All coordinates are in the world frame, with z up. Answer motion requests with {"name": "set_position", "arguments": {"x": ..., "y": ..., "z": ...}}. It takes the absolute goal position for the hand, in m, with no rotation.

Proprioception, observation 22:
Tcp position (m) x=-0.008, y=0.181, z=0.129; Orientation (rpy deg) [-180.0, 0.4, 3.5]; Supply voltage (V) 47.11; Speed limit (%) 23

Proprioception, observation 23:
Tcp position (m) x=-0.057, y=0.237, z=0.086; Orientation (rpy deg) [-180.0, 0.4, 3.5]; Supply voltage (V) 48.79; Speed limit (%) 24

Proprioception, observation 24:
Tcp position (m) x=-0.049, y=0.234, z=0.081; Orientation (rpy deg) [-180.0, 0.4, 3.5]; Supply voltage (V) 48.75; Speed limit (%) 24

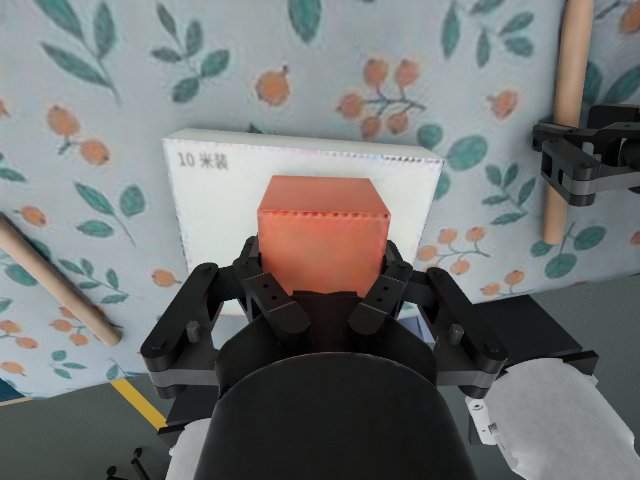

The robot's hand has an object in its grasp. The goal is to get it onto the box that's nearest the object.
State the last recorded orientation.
[-180.0, 0.4, 3.5]
